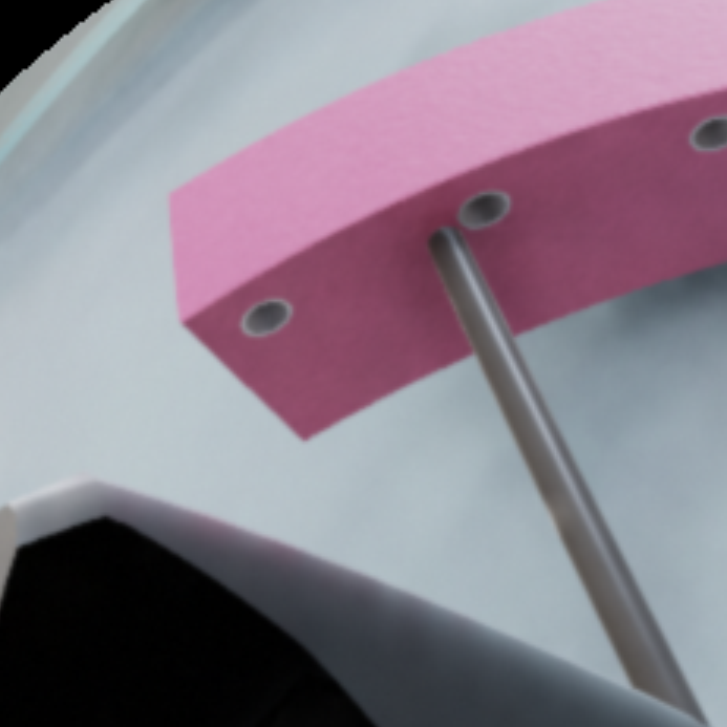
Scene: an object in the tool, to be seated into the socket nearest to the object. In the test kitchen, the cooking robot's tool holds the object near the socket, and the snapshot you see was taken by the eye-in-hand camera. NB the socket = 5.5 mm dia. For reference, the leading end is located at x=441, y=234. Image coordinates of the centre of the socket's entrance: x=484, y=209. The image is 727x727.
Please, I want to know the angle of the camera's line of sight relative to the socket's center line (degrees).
44°
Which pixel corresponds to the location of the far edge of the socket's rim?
x=487, y=223
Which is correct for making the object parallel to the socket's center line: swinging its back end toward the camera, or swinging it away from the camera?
Toward
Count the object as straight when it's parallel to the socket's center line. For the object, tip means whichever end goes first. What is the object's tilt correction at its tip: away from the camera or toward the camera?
The tip needs 4° away from the camera.
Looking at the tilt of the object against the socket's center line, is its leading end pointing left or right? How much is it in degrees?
Left, 5°
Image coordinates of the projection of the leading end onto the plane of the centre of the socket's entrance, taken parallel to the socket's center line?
x=440, y=230
